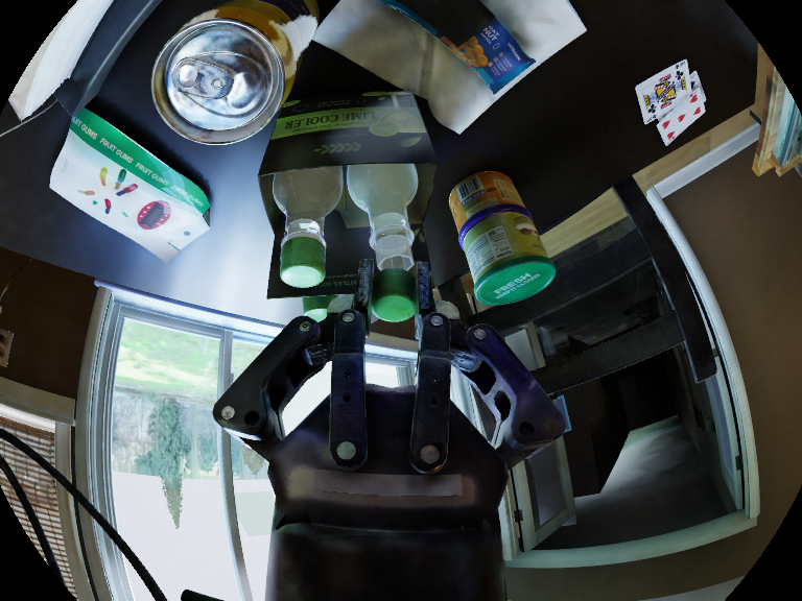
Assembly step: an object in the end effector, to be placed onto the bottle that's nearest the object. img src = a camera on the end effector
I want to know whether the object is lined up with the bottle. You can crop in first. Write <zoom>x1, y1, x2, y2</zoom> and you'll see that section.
<zoom>340, 240, 450, 350</zoom>
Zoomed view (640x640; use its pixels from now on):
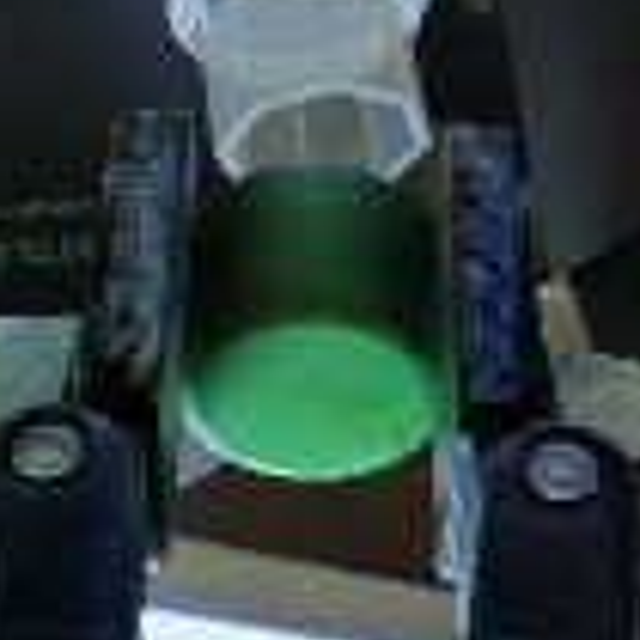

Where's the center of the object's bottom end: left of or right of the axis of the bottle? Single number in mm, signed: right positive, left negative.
-2.5

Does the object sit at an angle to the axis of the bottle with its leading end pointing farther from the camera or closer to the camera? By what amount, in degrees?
farther, 15 degrees

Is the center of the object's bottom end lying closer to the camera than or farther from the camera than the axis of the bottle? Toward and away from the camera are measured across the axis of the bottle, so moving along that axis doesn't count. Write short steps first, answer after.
Leading end at (314, 260), bottle at (323, 146)
Gap along the axis ≈ 7.7 mm
Pushed straight on, it lands at (304, 193)
Its miss has a component of 43.6 px farther from the camera
Scale that way ≈ 5.55 px/mm
Offset = 43.6 / 5.55 = 7.9 mm
Final answer: farther

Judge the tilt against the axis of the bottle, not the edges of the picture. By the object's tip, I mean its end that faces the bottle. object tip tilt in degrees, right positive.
8

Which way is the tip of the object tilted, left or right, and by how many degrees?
Right, 8 degrees

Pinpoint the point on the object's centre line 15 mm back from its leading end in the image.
(310, 380)

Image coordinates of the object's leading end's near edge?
(304, 162)

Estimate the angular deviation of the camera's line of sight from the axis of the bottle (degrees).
57 degrees

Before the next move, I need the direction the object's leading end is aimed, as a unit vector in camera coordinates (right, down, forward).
[0.01, -0.75, 0.66]

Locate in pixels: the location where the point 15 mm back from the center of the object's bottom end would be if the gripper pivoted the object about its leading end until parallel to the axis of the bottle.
(335, 401)
